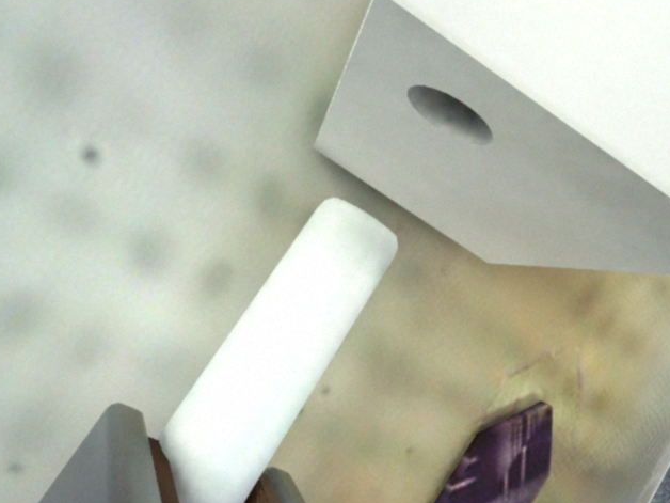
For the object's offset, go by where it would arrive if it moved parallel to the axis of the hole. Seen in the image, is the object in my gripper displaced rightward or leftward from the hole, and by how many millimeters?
Leftward, 2 mm
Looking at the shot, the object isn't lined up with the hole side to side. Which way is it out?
Left
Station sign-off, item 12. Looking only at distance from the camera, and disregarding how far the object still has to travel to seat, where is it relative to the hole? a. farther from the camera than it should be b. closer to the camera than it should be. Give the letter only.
b
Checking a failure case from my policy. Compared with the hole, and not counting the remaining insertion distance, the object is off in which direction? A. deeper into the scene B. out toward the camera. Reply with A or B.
B
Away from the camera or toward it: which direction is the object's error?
Toward the camera.
